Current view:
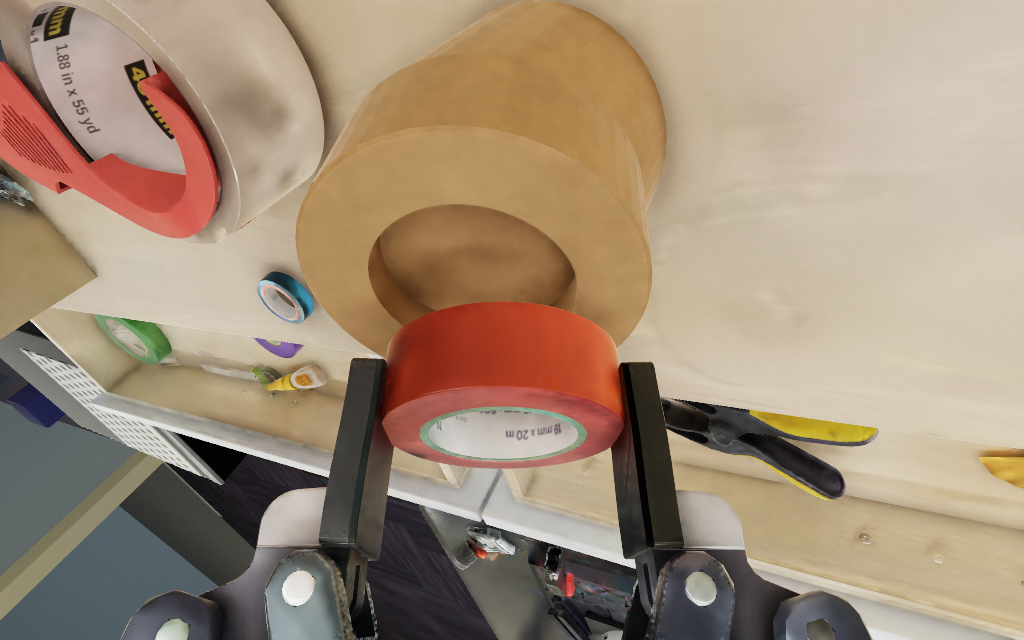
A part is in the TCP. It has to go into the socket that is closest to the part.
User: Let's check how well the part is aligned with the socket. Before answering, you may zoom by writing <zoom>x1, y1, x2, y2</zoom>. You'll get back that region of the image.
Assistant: <zoom>280, 150, 750, 620</zoom>
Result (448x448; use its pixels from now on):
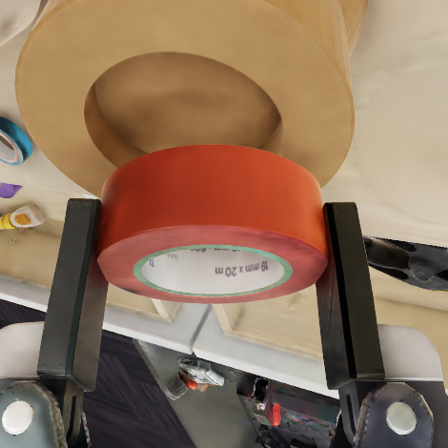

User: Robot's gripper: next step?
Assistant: Tilt the part's rear end 7° left and 10° to the near side, pivoting on its leading end. Move the part 10.1 mm left and 0.8 mm to the near side. Then guide it straight in.

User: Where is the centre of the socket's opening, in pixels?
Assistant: (183, 132)

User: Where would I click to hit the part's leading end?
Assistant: (211, 199)

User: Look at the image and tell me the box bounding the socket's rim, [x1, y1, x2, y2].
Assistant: [84, 52, 282, 192]

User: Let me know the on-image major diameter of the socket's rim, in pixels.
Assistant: 202 px

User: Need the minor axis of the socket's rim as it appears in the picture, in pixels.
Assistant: 137 px

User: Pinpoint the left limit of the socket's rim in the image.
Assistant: (84, 115)

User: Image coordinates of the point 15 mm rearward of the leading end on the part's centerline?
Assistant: (211, 257)

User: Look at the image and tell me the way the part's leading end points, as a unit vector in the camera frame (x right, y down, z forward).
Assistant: [-0.01, -0.86, 0.51]

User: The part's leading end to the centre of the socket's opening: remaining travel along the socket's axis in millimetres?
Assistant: 20.1 mm

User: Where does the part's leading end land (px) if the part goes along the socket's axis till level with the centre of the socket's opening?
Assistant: (219, 140)
